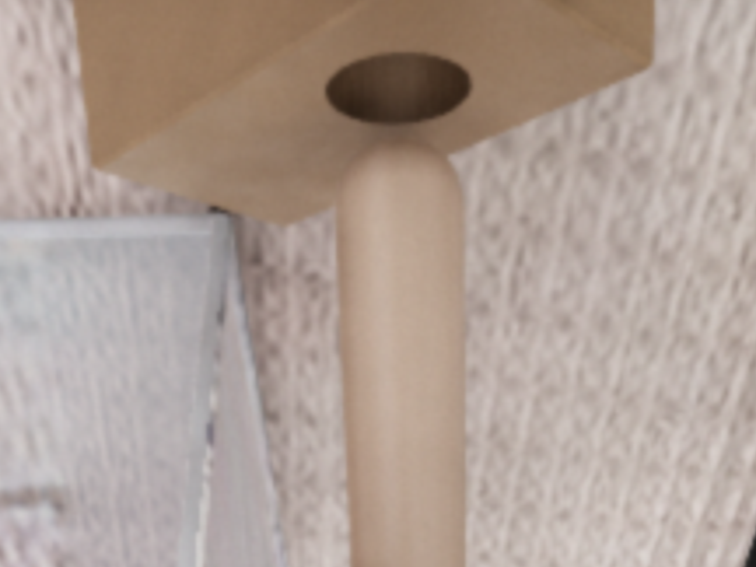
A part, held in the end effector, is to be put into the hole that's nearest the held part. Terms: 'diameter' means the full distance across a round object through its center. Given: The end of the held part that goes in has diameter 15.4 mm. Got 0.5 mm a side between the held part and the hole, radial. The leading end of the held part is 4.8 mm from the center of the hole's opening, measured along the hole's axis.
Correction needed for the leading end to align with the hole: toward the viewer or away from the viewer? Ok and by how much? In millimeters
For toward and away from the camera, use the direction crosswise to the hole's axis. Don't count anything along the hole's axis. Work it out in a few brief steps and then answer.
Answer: Leading end at (397, 151), hole at (398, 90)
Gap along the axis ≈ 4.8 mm
Pushed straight in, it lands at (395, 100)
Its miss has a component of 9.1 px away from the viewer
Scale that way ≈ 4.27 px/mm
Offset = 9.1 / 4.27 = 2.1 mm
So: 2.1 mm toward
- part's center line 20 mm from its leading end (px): (402, 350)
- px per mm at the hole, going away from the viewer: 4.3
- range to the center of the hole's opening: 15.4 cm
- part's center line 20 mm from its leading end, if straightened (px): (403, 350)
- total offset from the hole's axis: 2.2 mm
